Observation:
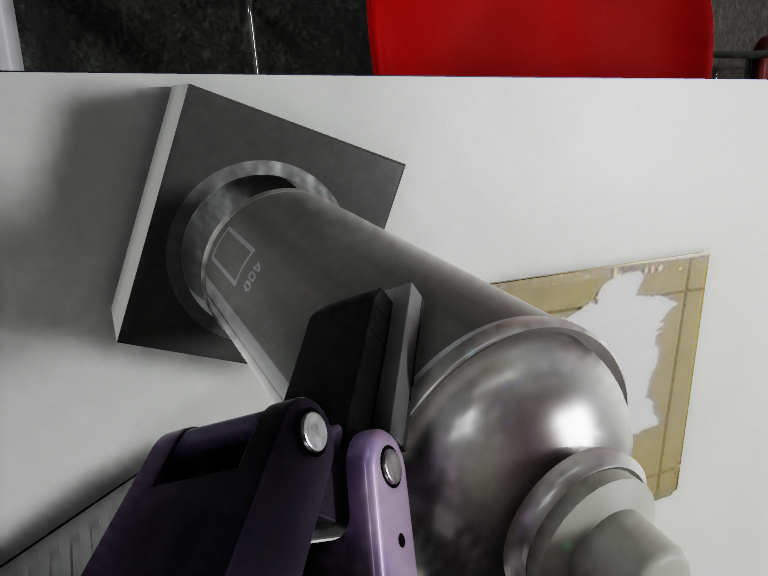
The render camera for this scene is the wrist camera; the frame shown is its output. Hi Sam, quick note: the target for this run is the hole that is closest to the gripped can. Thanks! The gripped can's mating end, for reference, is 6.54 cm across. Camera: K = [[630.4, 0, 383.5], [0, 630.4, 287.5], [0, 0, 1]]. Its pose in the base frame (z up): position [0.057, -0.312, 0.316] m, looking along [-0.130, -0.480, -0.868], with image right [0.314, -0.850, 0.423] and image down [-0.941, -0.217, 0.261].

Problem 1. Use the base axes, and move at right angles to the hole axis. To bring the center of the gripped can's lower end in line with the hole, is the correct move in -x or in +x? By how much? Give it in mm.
-x, 0.8 mm
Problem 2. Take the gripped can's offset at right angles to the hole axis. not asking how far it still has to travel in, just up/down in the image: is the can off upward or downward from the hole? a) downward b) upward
b
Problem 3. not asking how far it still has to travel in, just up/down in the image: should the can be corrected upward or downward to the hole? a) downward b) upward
a
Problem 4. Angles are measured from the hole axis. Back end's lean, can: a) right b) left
a
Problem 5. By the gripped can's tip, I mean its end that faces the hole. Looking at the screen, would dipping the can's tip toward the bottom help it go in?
Yes
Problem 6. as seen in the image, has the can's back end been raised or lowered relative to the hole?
it's been lowered.
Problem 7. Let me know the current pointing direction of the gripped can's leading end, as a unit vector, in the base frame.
[0.04, 0.06, -1.00]
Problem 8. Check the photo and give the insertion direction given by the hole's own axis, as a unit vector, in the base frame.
[0.00, 0.00, -1.00]
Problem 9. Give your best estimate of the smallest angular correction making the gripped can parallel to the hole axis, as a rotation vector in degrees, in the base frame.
[-3, 2, 0]
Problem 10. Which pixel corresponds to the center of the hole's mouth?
(263, 254)
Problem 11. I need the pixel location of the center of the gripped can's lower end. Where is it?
(285, 270)
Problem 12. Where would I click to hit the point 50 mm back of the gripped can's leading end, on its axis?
(335, 315)
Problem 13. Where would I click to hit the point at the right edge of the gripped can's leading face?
(360, 261)
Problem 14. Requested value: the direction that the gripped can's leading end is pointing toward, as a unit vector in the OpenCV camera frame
[-0.46, -0.31, 0.83]
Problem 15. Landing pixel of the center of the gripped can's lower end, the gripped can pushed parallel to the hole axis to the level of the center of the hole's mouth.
(263, 252)
